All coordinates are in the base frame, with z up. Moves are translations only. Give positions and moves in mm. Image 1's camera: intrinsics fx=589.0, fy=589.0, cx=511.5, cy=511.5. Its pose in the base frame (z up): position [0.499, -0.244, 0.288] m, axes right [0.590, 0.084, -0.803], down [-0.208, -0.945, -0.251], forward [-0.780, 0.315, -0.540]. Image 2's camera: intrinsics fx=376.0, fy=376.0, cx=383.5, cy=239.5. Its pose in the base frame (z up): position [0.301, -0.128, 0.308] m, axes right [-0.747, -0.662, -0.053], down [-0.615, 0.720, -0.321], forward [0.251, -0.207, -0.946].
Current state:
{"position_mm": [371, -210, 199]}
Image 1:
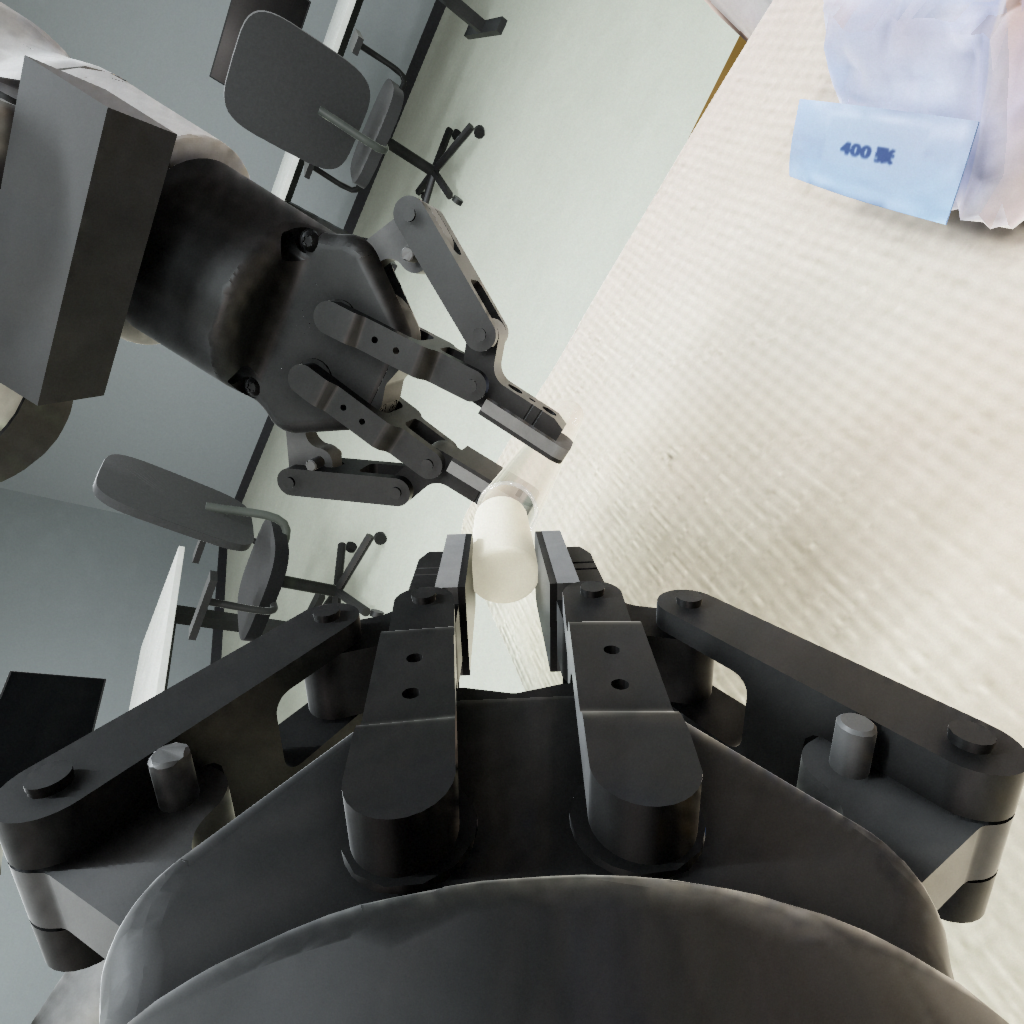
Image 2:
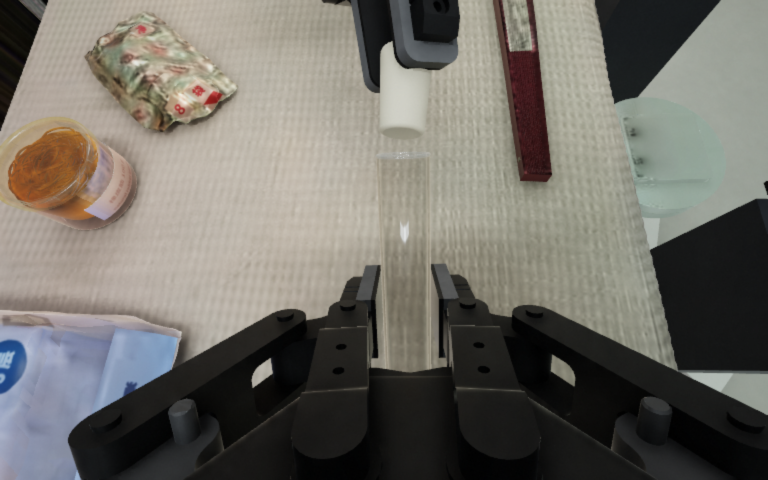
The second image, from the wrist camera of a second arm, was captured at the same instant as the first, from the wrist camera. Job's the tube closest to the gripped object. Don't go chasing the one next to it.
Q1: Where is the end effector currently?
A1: [371, -210, 199]
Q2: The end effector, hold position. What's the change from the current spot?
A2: [0, 0, 0]
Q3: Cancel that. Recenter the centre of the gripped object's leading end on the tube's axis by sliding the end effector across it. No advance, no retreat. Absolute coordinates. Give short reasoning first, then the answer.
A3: Now at [371, -210, 199]
Move by [0, 0, -1]
x: 371 + 0 = 371
y: -210 + 0 = -210
z: 199 - 1 = 198
Answer: [371, -210, 198]
